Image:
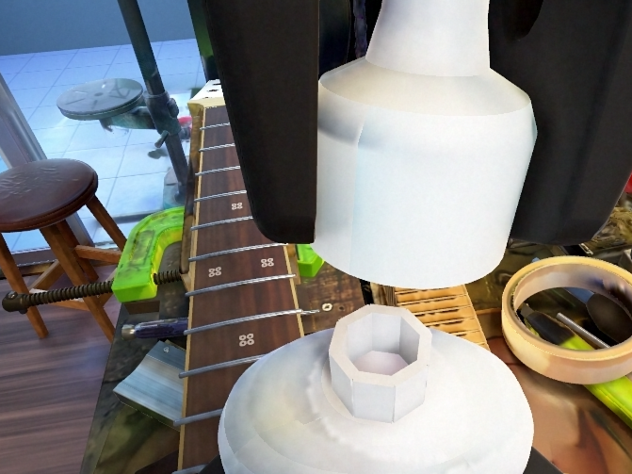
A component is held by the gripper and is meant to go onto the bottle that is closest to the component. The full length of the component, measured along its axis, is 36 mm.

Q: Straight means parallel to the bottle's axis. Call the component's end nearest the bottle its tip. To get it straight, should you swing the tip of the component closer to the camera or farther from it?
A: farther
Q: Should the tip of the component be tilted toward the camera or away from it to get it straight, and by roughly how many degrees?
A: Away from the camera, 10°
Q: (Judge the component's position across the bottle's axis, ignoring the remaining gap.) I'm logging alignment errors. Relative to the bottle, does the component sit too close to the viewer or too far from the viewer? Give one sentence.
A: It sits too close to the viewer.
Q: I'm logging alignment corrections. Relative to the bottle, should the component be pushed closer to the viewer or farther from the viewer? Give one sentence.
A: It should be pushed farther from the viewer.
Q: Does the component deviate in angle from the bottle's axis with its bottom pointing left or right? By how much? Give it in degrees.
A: Left, 5 deg
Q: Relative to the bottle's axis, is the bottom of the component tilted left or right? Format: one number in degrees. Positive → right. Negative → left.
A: -5
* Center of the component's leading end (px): x=403, y=230
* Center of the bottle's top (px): x=380, y=342
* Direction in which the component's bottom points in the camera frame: [-0.07, 0.83, 0.56]
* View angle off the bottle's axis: 38 deg
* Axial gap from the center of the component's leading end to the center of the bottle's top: 19.6 mm
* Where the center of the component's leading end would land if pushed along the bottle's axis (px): x=397, y=367
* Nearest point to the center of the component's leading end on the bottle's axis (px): x=381, y=205
